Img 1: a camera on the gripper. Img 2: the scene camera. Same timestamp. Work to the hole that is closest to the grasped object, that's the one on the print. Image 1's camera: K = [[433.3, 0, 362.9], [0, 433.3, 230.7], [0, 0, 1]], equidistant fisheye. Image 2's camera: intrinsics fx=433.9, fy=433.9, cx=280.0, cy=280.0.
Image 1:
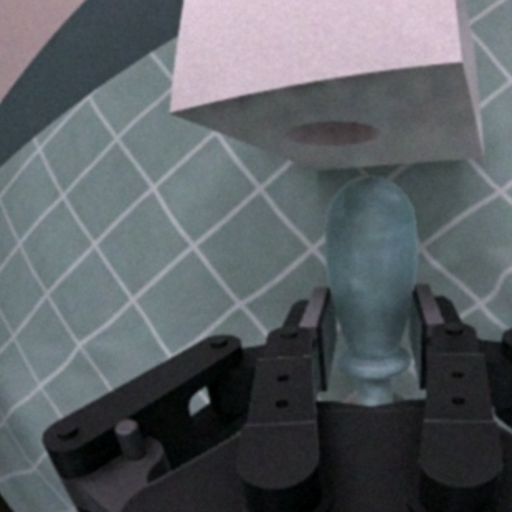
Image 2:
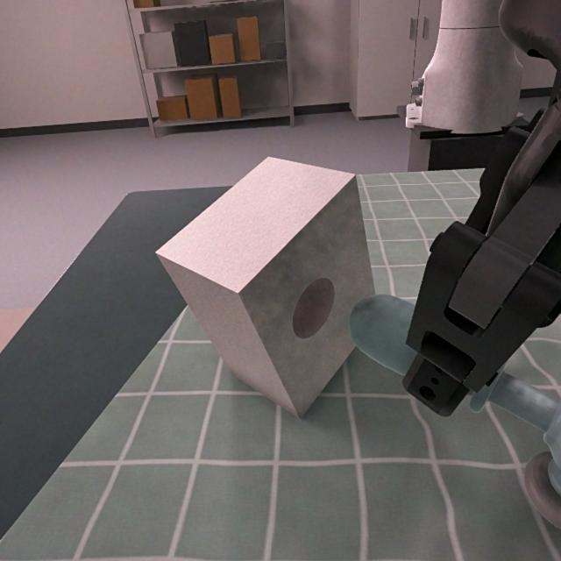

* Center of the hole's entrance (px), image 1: (332, 134)
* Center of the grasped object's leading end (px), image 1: (369, 175)
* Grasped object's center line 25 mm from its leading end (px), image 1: (371, 248)
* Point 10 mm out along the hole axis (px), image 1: (332, 163)
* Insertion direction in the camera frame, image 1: [-0.02, -1.00, 0.05]
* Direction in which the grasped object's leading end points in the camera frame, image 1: [-0.03, -1.00, -0.06]
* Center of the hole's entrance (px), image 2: (314, 308)
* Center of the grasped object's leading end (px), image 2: (353, 310)
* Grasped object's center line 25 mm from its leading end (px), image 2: (399, 335)
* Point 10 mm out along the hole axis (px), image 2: (331, 316)
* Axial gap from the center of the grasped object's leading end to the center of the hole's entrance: 14.3 mm
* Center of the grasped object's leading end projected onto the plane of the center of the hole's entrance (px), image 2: (329, 300)
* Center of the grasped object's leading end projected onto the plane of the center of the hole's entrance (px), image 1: (368, 135)
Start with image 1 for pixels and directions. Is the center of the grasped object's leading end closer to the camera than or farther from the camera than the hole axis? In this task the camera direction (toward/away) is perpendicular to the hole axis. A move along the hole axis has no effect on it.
Farther
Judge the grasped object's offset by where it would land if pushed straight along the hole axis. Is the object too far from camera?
Yes
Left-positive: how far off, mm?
-12.4 mm
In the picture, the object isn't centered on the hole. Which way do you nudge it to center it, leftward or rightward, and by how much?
Leftward, 12.4 mm
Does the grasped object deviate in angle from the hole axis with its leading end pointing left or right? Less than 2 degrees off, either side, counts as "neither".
neither
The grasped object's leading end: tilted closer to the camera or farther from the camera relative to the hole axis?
Closer
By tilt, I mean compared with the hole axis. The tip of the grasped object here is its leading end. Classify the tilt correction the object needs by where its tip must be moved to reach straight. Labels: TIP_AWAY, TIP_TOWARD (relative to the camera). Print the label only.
TIP_AWAY
